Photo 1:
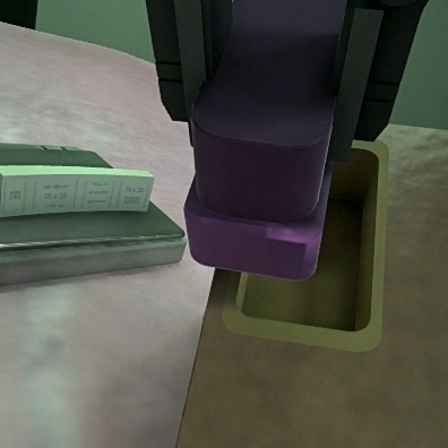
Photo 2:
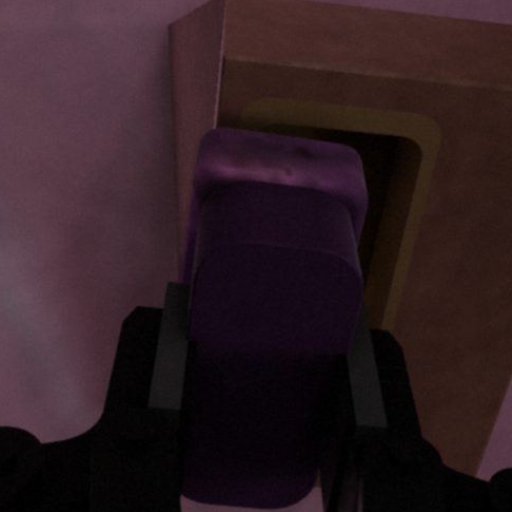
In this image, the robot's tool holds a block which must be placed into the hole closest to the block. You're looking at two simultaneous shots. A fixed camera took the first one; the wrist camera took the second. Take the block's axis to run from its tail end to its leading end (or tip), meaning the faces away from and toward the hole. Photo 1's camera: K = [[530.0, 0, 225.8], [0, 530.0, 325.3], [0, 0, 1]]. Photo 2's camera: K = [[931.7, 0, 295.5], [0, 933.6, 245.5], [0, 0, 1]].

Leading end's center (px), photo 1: x=270, y=188
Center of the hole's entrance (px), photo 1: x=312, y=225
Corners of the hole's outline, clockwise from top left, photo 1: x=267, y=138, x=379, y=150, x=369, y=334, x=233, y=314
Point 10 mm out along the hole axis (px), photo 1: x=317, y=202
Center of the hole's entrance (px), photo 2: x=317, y=260
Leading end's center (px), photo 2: x=259, y=266
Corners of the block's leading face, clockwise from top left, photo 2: x=202, y=121, x=363, y=143, x=307, y=387, x=169, y=372
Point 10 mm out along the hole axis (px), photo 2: x=320, y=287
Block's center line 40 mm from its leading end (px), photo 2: x=262, y=389
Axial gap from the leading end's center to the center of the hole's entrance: 9.2 mm
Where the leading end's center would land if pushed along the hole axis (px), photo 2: x=259, y=241
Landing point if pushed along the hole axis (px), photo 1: x=268, y=209
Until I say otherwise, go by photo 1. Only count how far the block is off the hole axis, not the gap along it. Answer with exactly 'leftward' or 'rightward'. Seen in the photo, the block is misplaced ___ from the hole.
leftward
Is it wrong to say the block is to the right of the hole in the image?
Yes
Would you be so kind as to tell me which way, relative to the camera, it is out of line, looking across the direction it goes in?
Away from the camera
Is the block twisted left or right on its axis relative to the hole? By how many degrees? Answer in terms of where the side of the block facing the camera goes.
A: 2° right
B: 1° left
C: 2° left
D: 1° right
C
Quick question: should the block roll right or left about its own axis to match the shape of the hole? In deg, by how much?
Right, 2°
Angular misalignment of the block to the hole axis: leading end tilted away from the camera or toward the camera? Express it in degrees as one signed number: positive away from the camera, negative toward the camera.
-3
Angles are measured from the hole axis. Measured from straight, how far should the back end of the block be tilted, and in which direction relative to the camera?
3°, toward the camera
